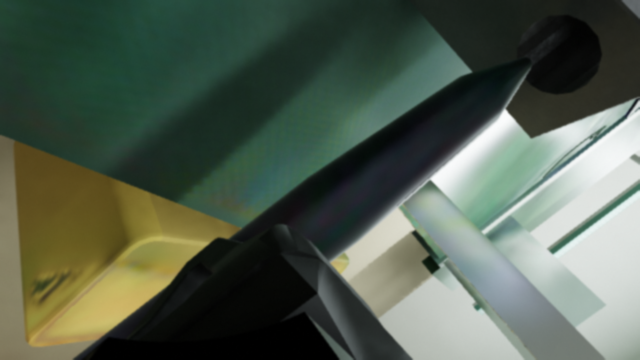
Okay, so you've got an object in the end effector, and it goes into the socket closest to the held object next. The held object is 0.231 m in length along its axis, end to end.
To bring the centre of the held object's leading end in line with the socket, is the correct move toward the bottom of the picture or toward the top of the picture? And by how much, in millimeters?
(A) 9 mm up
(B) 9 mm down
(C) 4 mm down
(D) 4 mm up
C
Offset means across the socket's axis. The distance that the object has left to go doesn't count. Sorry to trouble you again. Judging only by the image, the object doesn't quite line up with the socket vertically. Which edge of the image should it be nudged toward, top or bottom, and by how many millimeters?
Bottom, 4 mm
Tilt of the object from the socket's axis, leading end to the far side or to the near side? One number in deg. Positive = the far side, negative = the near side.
-1
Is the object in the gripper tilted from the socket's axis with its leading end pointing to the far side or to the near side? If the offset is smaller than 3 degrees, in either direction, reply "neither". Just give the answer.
neither
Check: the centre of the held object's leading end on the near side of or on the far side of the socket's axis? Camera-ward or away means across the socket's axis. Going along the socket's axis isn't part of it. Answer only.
Far side
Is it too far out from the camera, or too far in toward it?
Too far out from the camera, 2 mm.
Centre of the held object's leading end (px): [524, 64]
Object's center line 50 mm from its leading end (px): [404, 156]
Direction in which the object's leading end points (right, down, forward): [0.79, -0.61, -0.06]
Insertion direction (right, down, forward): [0.79, -0.61, -0.05]
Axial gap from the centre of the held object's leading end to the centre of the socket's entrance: 7 mm
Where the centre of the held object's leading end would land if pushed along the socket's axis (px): [540, 51]
